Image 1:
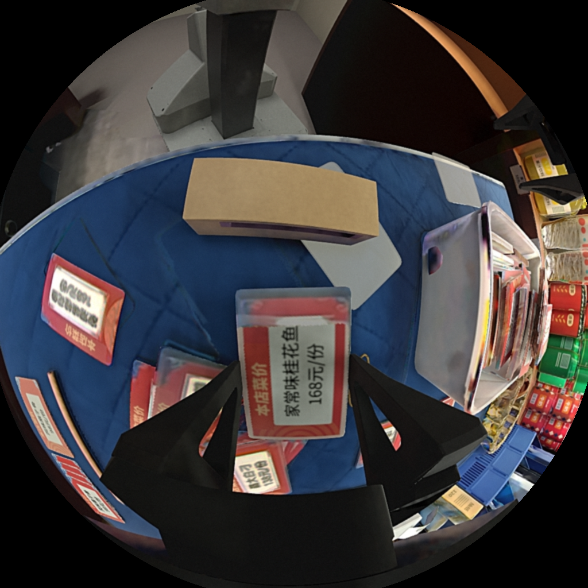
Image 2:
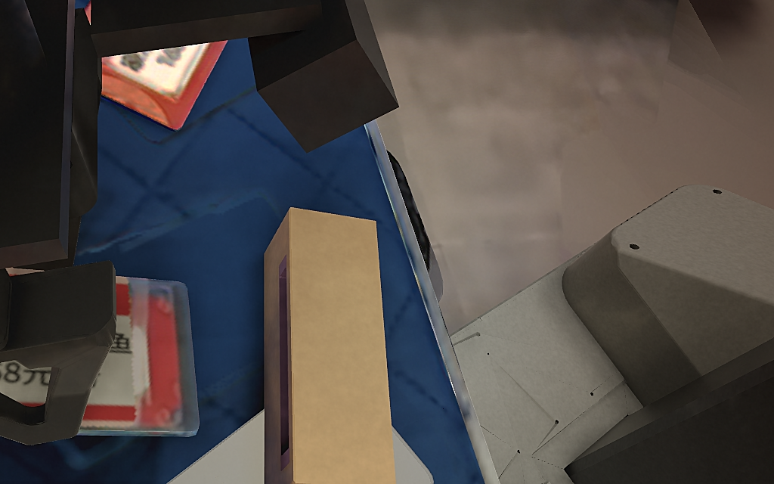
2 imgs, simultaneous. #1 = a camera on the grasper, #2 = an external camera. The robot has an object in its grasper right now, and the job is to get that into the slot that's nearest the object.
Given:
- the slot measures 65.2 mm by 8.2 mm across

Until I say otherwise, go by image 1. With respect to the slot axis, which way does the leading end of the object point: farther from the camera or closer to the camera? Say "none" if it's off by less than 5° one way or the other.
none
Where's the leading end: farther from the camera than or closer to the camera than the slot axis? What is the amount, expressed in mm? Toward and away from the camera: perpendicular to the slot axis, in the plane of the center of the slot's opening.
3.2 mm farther
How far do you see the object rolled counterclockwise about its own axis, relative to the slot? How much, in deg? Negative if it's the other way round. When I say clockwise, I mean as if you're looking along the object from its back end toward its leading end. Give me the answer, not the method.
13
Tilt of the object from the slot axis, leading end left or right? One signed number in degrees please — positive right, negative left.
-4
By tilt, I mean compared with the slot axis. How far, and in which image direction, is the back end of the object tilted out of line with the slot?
4° to the right
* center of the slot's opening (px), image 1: (294, 229)
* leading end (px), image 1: (292, 287)
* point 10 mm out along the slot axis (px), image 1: (294, 248)
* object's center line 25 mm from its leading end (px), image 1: (293, 335)
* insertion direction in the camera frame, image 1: [0.04, -1.00, -0.04]
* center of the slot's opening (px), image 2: (283, 356)
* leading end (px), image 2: (192, 354)
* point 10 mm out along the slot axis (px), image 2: (254, 354)
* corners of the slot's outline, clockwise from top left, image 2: (286, 266), (288, 448), (281, 456), (279, 277)
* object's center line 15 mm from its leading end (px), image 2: (145, 352)
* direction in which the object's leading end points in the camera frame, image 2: [0.91, 0.11, 0.41]
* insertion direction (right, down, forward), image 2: [0.92, 0.14, 0.36]
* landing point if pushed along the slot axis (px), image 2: (281, 363)
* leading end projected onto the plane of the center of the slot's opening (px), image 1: (295, 230)
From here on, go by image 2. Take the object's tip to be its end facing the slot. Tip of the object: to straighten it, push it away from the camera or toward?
Toward
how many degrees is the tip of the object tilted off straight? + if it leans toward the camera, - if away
-3°
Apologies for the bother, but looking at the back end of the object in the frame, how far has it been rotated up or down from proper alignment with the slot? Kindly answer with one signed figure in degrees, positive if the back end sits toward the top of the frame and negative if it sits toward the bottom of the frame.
-2°
